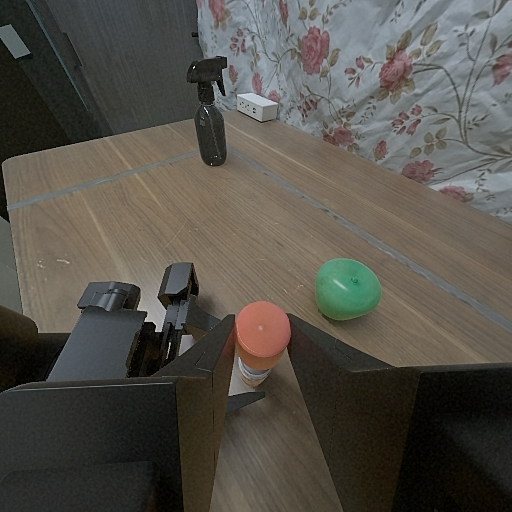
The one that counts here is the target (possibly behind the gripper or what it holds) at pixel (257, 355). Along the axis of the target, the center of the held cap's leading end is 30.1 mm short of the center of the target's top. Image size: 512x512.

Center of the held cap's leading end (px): (259, 342)
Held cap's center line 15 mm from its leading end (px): (261, 333)
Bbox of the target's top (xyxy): [239, 337, 274, 376]
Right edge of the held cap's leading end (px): (283, 343)
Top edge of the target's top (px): (257, 336)
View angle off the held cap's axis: 18°
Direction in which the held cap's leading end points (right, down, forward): [-0.05, 0.67, 0.74]
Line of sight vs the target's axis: 10°
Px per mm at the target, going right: 1.4
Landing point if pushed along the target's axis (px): (257, 353)
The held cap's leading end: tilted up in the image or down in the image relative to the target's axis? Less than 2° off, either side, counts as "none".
Down
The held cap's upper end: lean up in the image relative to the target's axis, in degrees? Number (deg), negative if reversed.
+5
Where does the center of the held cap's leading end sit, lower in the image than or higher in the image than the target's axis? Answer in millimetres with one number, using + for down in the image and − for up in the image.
-1.7
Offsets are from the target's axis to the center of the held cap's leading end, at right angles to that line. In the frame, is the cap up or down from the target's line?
It's up from the line in the frame.
